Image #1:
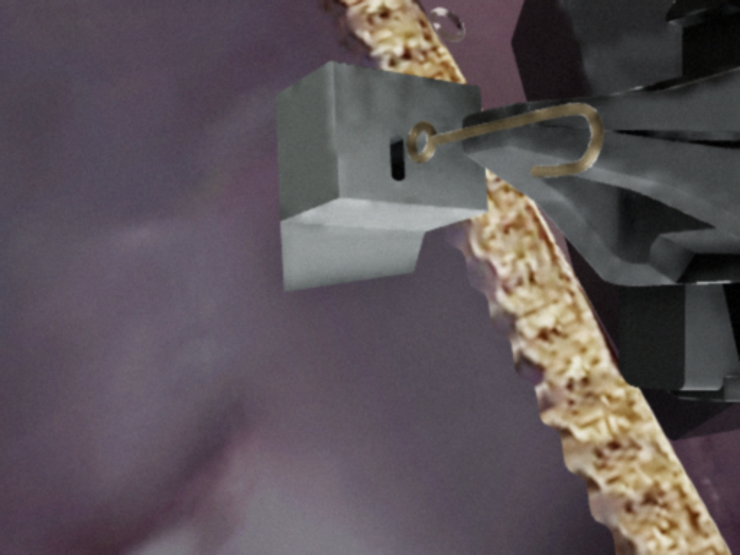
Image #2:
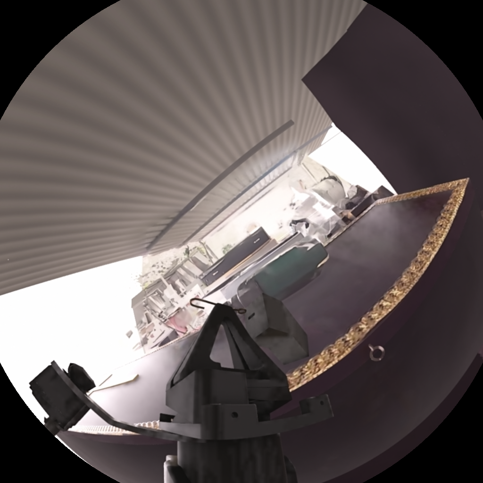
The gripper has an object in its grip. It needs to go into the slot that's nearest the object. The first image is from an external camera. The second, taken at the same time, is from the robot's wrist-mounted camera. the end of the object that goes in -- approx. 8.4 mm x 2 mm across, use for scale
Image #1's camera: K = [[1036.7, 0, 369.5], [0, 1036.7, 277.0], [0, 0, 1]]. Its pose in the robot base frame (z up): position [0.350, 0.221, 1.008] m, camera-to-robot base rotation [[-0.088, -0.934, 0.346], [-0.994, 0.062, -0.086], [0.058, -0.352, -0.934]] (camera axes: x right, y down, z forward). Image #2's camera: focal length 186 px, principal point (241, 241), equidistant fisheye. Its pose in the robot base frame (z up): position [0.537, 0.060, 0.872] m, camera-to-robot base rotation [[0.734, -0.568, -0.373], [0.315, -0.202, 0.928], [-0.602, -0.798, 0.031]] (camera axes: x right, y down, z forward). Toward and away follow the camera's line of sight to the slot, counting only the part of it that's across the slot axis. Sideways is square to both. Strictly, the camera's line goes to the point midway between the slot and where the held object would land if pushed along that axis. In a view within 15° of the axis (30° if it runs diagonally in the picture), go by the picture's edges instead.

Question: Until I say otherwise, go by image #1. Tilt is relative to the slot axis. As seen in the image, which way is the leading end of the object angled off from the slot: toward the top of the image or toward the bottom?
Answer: top

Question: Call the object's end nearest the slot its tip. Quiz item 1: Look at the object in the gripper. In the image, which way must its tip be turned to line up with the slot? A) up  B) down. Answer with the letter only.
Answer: B

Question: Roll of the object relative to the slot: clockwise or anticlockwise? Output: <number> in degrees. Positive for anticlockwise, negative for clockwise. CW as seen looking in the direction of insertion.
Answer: -2

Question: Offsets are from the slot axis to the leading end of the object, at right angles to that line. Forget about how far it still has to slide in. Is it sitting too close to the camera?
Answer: Yes

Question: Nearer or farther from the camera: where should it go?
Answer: farther

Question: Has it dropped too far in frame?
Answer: No

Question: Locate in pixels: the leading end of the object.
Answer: (408, 144)

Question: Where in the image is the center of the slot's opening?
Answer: (397, 157)

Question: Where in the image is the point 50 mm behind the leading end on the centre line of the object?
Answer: (601, 111)

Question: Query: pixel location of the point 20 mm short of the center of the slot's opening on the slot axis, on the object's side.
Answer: (456, 132)

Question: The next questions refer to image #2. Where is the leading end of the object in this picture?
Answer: (246, 311)

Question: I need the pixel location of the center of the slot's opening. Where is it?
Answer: (251, 316)

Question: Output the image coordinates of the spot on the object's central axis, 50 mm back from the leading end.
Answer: (191, 298)

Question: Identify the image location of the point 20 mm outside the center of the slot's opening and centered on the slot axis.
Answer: (232, 309)

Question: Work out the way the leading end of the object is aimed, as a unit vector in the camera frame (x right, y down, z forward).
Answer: [0.88, 0.34, 0.33]

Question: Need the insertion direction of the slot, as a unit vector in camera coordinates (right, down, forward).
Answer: [0.81, 0.47, 0.34]

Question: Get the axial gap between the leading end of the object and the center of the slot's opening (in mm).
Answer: 6.6 mm

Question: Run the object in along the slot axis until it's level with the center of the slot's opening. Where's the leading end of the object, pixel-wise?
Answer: (251, 314)

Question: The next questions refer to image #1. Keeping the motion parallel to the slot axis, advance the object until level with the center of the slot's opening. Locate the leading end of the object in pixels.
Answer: (390, 152)
